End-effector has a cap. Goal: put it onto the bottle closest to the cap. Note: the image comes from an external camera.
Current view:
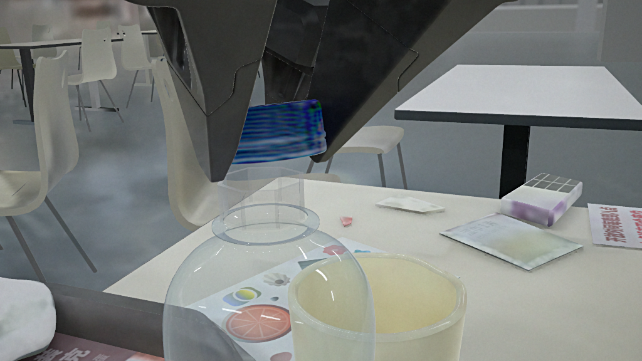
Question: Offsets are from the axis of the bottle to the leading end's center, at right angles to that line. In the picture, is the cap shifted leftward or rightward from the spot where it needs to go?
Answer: It's shifted rightward.
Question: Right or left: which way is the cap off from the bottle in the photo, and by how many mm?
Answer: Right, 4.0 mm
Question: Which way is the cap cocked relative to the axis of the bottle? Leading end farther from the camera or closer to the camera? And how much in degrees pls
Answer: Closer, 9°
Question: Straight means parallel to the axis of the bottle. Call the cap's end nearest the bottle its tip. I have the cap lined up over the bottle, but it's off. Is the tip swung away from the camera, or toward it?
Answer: Toward the camera.
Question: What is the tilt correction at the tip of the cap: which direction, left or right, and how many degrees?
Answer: Left, 4°
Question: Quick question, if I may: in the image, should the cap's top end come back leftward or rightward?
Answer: It should come back 4° rightward.
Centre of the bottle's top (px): (261, 178)
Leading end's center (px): (273, 156)
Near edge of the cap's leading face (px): (274, 161)
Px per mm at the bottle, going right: 3.3
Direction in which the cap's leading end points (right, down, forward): [0.11, 0.98, 0.14]
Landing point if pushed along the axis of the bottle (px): (274, 177)
